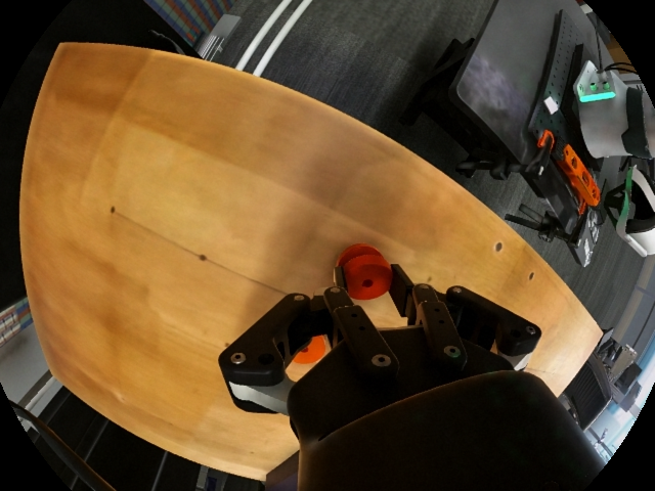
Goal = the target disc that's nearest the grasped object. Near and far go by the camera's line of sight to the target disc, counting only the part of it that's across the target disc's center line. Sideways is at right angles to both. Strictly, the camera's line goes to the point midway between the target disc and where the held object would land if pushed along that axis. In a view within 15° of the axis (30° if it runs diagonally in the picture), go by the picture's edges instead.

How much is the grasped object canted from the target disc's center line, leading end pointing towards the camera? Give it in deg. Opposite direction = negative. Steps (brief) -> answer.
Leading end at (365, 274)
10 mm back along its center line: (367, 284)
If it were straight, that would be at (369, 280)
The difference has a component of 3.6 px farther from the camera
At about 1.28 px/mm, that's 3.6 / 1.28 = 2.8 mm
Its rear end leans asin(2.8 / 10) = 16° that way, so its leading end points closer to the camera
Answer: 16
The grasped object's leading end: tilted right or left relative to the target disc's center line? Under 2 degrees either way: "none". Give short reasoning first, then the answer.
Leading end at (365, 274)
10 mm back along its center line: (367, 284)
If it were straight, that would be at (369, 280)
The difference has a component of 3.3 px left
At about 1.48 px/mm, that's 3.3 / 1.48 = 2.2 mm
Its rear end leans asin(2.2 / 10) = 13° that way, so its leading end points right
Answer: Right
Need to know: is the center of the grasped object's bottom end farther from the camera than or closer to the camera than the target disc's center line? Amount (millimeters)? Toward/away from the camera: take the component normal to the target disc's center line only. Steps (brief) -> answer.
Leading end at (365, 274), target disc at (362, 270)
Gap along the axis ≈ 8.7 mm
Pushed straight on, it lands at (363, 269)
Its miss has a component of 0.3 px closer to the camera
Scale that way ≈ 1.21 px/mm
Offset = 0.3 / 1.21 = 0.2 mm
Answer: 0.2 mm closer
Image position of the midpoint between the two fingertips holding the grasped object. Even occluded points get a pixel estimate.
(365, 277)
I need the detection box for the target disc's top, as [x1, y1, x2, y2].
[337, 246, 385, 292]
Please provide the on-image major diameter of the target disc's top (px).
50
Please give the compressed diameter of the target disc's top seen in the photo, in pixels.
44
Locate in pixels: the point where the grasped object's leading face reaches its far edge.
(375, 288)
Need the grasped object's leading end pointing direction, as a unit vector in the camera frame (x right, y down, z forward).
[-0.02, -0.62, 0.79]
